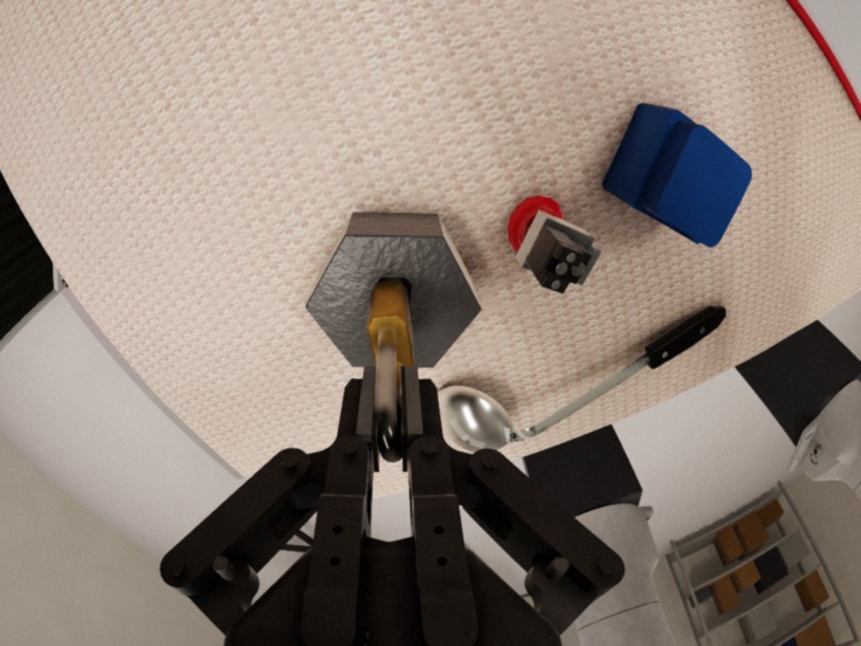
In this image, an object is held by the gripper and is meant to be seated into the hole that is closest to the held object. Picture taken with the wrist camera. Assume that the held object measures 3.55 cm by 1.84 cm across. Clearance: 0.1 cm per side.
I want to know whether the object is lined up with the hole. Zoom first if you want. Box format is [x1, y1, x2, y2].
[250, 150, 580, 480]
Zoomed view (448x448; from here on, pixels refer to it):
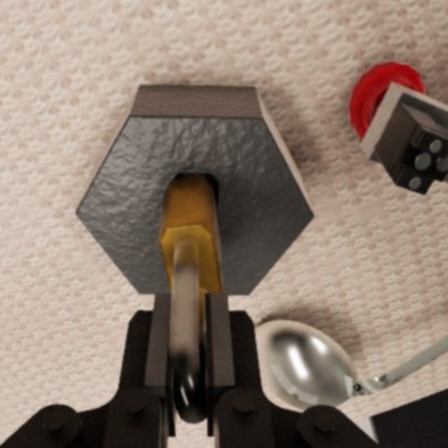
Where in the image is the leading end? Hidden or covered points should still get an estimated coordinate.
(193, 217)
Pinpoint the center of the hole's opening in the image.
(194, 215)
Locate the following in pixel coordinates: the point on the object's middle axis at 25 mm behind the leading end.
(192, 256)
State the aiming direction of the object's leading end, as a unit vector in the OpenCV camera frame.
[-0.07, -0.57, 0.82]
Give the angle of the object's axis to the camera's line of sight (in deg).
33
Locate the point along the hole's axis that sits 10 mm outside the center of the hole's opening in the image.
(194, 229)
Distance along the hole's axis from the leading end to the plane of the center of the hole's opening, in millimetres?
3.7 mm
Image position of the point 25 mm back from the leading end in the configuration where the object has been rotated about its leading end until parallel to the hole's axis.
(191, 255)
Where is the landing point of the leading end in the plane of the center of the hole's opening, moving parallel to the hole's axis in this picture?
(193, 212)
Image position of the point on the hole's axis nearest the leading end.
(194, 220)
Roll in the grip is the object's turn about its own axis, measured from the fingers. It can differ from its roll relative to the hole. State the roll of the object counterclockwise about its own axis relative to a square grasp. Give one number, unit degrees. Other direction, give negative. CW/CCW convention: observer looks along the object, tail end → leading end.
8
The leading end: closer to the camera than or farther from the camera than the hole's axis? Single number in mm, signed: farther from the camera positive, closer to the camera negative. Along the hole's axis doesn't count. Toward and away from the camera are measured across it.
-1.5
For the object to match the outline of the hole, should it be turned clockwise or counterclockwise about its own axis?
clockwise
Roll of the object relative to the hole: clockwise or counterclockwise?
counterclockwise
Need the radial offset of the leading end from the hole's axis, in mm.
1.6
